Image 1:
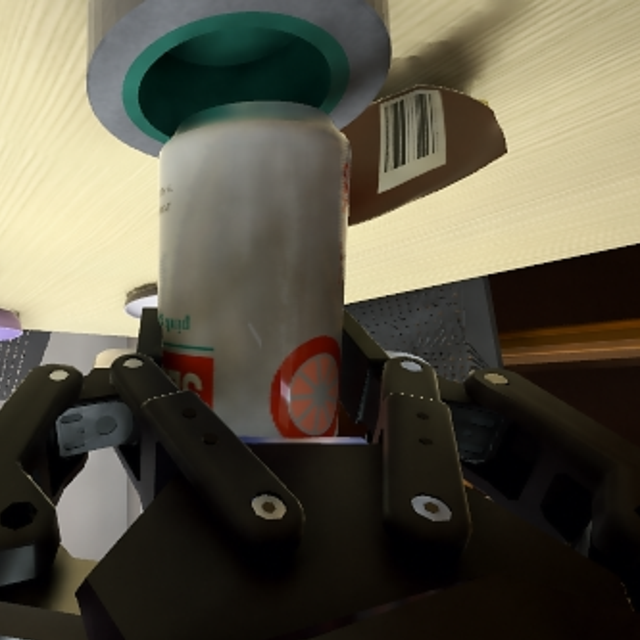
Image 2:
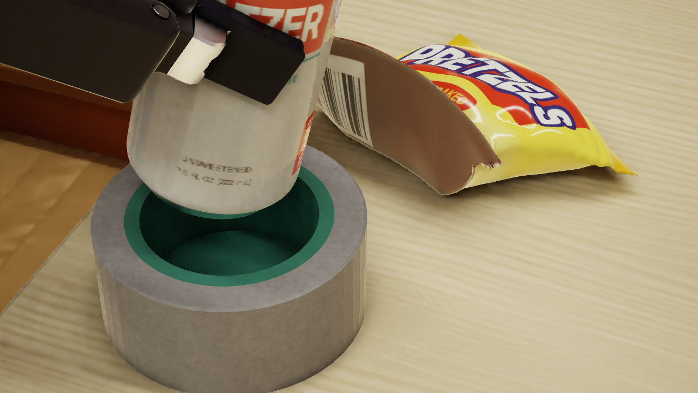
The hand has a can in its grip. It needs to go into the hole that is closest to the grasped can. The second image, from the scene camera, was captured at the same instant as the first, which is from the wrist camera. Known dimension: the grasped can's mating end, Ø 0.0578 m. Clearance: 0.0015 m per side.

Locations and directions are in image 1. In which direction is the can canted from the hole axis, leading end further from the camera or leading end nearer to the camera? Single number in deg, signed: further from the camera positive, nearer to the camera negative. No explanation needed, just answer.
-12
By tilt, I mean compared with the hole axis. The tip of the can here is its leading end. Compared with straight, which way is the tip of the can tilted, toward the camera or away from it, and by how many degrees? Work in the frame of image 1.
Toward the camera, 12°
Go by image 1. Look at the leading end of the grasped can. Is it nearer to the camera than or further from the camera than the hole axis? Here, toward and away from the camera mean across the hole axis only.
nearer
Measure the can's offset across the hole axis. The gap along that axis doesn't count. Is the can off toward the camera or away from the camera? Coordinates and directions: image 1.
toward the camera
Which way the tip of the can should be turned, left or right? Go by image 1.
It should be turned to the left.
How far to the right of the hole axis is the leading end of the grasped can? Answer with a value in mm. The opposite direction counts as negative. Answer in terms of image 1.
6
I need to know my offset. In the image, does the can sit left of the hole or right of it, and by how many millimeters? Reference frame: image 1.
Right of it, 6 mm
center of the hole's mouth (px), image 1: x=232, y=98
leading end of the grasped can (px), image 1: x=252, y=128
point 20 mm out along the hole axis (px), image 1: x=233, y=157
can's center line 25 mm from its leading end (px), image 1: x=250, y=211
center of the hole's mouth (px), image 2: x=229, y=214
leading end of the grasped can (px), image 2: x=209, y=174
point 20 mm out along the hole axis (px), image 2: x=226, y=168
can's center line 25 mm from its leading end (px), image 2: x=221, y=115
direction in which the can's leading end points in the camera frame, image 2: [-0.22, 0.76, 0.62]
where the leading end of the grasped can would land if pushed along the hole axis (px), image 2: x=211, y=206
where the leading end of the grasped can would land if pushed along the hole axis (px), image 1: x=251, y=87
